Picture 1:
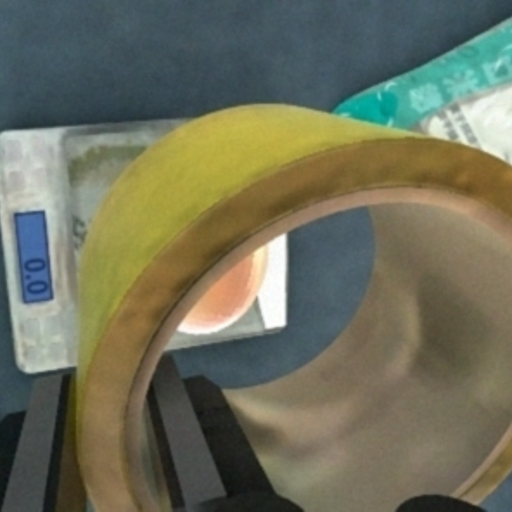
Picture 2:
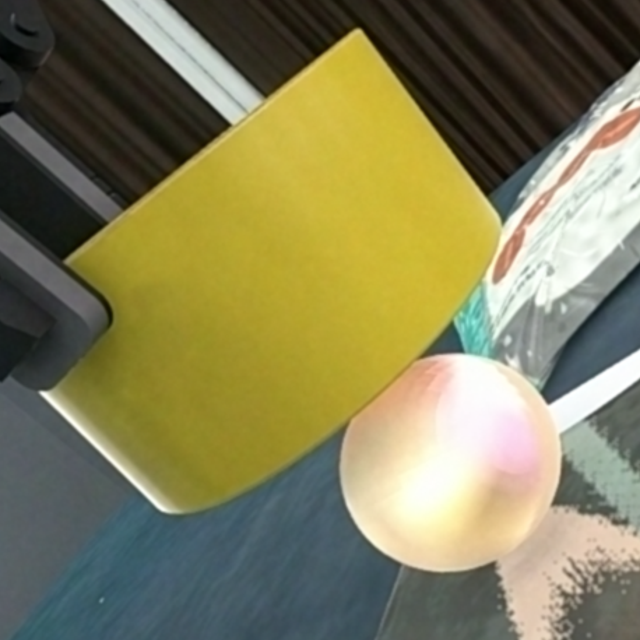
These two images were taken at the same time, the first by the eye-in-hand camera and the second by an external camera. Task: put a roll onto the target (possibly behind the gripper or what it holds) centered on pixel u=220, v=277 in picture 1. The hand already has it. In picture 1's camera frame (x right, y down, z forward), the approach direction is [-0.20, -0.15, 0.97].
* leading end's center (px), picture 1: (252, 277)
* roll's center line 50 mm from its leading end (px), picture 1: (347, 399)
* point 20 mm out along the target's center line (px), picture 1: (240, 300)
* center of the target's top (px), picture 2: (376, 393)
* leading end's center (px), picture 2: (326, 347)
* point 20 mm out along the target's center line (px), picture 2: (312, 336)
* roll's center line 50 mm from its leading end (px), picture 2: (181, 180)
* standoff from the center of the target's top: 14.9 mm
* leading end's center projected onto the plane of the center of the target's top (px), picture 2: (371, 388)
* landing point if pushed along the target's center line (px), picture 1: (235, 262)
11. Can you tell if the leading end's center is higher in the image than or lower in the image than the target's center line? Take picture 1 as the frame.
higher
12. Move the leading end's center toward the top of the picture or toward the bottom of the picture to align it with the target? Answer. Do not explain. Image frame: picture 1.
down
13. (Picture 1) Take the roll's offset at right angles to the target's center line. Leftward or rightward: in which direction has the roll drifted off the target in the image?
Rightward
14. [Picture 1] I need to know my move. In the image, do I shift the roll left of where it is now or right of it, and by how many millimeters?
Left of it, 5.4 mm
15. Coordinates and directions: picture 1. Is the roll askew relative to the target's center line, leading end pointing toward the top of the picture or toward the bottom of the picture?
up
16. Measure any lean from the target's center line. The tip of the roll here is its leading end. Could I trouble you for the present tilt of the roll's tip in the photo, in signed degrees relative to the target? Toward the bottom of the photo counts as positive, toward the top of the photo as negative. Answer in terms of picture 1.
-9°
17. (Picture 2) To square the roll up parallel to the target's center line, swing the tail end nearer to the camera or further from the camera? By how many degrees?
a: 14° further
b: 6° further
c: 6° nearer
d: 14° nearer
b
